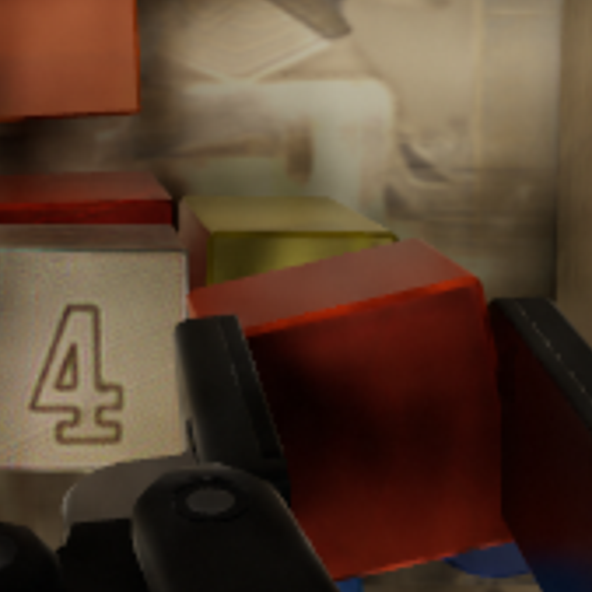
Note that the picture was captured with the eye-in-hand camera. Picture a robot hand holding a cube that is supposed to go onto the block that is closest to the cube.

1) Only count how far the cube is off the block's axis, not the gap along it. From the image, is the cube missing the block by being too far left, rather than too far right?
Yes

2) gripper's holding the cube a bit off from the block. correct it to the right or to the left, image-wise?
to the right

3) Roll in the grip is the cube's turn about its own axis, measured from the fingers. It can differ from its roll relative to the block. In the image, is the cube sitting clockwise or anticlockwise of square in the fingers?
anticlockwise

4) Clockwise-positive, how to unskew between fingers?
+10°

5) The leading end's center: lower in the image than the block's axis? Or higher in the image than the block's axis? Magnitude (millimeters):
Higher, 2 mm

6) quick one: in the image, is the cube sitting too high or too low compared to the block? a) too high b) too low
a

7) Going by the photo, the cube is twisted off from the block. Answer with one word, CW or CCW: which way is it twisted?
CCW

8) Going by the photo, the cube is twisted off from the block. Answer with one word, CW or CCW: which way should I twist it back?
CW

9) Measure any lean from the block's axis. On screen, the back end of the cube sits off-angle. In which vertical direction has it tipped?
Down

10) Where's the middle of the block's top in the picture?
[301, 327]

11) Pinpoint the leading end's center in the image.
[327, 378]

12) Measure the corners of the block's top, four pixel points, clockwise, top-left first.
[207, 229], [402, 231], [394, 422], [202, 420]

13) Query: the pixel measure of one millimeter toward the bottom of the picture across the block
6.8

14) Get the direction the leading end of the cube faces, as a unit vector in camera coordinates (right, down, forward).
[-0.01, -0.16, 0.99]

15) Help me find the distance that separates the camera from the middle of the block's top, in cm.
24.0 cm

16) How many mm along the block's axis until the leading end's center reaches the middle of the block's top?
Hard to tell from nearly end-on: roughly 37 to 62 mm. A look from the side would settle it.

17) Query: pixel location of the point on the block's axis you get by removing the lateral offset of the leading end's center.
[356, 391]

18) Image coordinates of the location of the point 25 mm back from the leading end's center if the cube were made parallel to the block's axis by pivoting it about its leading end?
[366, 427]

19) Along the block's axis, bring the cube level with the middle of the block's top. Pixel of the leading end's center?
[277, 316]

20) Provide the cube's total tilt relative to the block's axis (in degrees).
2 degrees
